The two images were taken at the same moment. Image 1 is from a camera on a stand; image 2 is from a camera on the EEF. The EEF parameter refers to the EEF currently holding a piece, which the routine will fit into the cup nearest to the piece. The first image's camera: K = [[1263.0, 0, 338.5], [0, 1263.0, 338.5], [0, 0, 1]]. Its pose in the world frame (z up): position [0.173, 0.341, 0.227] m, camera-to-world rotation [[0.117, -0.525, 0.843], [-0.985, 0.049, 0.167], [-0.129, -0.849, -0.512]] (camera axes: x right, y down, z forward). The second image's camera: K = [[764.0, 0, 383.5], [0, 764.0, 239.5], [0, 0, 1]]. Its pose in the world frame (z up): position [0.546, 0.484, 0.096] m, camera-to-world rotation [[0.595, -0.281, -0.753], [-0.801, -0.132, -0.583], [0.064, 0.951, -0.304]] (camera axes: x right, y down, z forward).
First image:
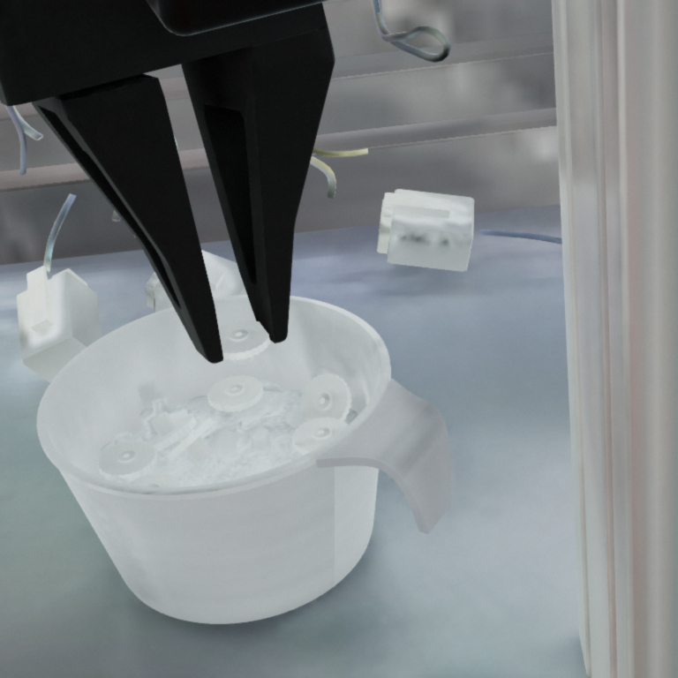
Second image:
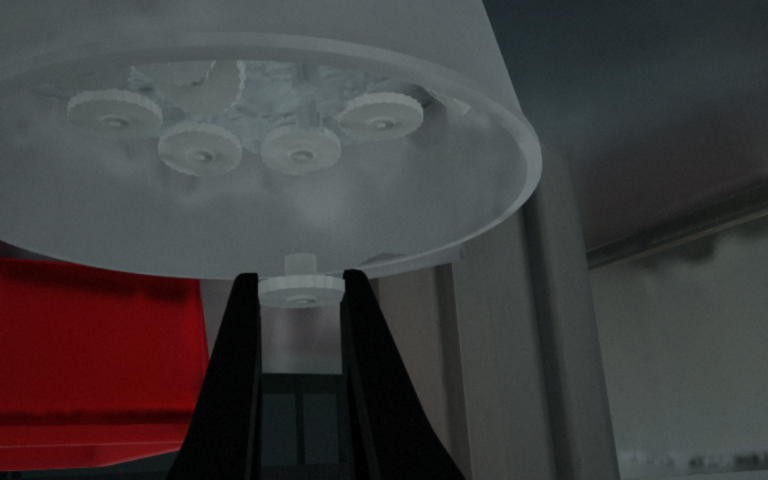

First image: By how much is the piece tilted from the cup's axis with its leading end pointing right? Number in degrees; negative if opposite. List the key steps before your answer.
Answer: Leading end at [243, 359]
10 mm back along its center line: [237, 326]
If it were straight, that would be at [236, 325]
The difference has a component of 0.1 px right
At about 3.96 px/mm, that's 0.1 / 3.96 = 0.0 mm
Its tail end leans asin(0.0 / 10) = 0° that way
Final answer: 0
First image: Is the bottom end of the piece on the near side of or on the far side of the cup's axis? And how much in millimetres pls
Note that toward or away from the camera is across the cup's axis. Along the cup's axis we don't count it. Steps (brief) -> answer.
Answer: The first image: leading end at [243, 359], cup at [213, 381]
The second image: leading end at [300, 257], cup at [251, 205]
Let g be the gap along the axis, d the offset away from the first image's camera, and s the offset to the right in the first image
s ≈ 8.8 mm
In the first image it looks 4.1 mm out along the axis: 0.85 g + 0.52 d - 0.01 s = 4.1
In the second image it looks 8.8 mm out along the axis: 0.94 g - 0.35 d + 0.06 s = 8.8
Solving: g = 7.3 mm, d = -3.9 mm
Final answer: 3.9 mm to the near side
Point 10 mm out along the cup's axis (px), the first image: [206, 349]
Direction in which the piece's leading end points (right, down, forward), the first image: [0.12, 0.84, 0.53]
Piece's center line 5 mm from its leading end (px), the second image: [301, 286]
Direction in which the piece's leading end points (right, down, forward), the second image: [-0.06, -0.96, 0.28]
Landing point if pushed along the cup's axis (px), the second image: [299, 216]
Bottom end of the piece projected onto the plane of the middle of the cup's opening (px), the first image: [248, 382]
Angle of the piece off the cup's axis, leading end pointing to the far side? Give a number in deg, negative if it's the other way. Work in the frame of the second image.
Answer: -1
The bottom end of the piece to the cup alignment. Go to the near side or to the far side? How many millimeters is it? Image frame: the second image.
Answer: 5.8 mm to the near side
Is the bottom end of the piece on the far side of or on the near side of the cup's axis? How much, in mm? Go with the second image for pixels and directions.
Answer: 5.8 mm to the far side
